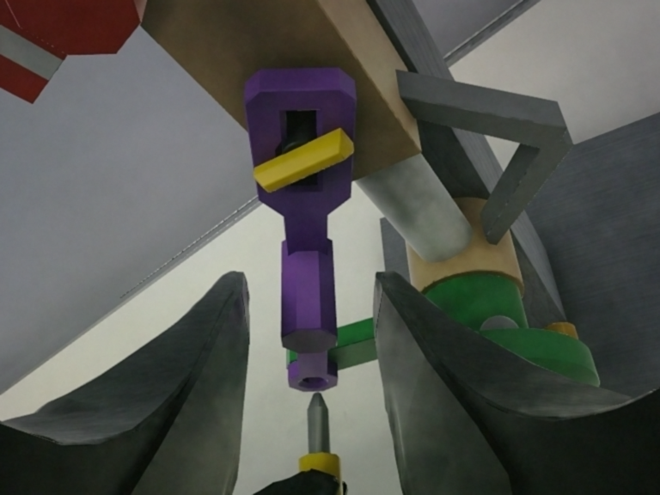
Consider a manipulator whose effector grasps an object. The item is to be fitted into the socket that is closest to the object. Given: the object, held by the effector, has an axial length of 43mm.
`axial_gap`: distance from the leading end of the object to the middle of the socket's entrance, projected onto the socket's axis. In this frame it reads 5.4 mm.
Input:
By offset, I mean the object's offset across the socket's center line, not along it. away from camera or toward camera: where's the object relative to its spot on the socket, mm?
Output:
toward camera, 3.7 mm
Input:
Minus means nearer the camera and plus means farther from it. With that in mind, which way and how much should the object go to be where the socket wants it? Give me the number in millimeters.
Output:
+3.7 mm
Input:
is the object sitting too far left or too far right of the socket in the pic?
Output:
too far right
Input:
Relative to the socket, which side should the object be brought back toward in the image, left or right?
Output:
Left
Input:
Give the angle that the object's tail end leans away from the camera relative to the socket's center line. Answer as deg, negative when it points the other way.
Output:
1
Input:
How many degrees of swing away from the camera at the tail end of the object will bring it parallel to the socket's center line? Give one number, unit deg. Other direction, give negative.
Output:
-1
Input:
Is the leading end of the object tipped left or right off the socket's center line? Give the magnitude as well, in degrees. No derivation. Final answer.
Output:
0 deg
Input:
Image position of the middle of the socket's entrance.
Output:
[313, 382]
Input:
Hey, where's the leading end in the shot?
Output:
[317, 393]
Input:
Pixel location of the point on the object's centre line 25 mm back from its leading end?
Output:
[320, 467]
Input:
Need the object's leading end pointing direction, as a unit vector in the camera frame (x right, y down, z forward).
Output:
[-0.05, -0.83, 0.55]
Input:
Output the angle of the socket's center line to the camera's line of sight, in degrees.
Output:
68 deg
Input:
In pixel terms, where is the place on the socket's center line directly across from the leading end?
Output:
[313, 397]
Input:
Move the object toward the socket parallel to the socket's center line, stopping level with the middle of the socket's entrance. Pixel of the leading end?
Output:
[316, 378]
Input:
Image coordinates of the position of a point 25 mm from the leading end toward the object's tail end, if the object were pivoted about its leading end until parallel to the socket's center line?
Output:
[320, 466]
